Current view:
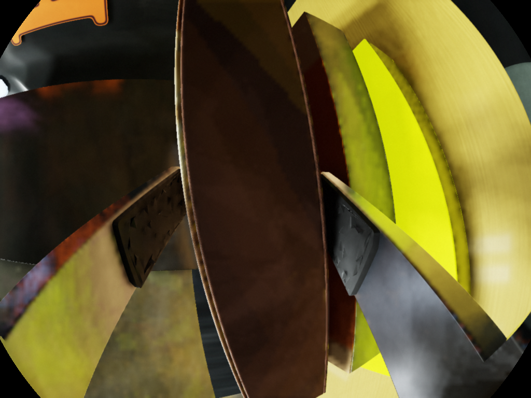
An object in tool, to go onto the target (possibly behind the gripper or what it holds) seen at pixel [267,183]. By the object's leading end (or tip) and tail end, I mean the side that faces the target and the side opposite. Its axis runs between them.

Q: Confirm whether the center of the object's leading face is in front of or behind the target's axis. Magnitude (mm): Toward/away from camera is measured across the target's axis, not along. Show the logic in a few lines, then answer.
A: Leading end at [240, 150], target at [267, 183]
Gap along the axis ≈ 30.0 mm
Pushed straight on, it lands at [279, 154]
Its miss has a component of 9.4 px toward the viewer
Scale that way ≈ 0.57 px/mm
Offset = 9.4 / 0.57 = 16.5 mm
Answer: in front, 16.5 mm
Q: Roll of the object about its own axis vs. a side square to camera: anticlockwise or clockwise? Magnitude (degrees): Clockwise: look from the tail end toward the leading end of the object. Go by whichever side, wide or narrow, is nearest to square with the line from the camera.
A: anticlockwise, 9°
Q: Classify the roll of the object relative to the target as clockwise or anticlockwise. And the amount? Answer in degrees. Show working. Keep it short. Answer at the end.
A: Across its leading end, its midline runs from [225, 10] to [266, 319]
Matched to the target, that would run from [219, 29] to [279, 335]
So it's rolled about 11° clockwise
Answer: clockwise, 11°
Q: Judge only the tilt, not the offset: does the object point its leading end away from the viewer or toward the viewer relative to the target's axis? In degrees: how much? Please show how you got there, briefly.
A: If it were straight, the object would be seen about 73° from end-on
It's seen about 74° from end-on
Its tail end leans 74 - 73 = 1° away from the viewer, so its leading end points toward the viewer
Answer: toward, 1°
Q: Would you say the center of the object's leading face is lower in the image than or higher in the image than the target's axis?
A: higher
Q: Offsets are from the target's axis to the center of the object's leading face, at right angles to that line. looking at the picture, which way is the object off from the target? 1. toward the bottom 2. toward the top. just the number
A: 2
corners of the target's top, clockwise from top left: [304, 10], [349, 375], [243, 299], [235, 112]
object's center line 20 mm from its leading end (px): [211, 153]
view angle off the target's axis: 65°
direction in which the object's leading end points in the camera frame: [0.92, -0.16, 0.36]
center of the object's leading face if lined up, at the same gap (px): [231, 182]
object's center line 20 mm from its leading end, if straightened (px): [211, 148]
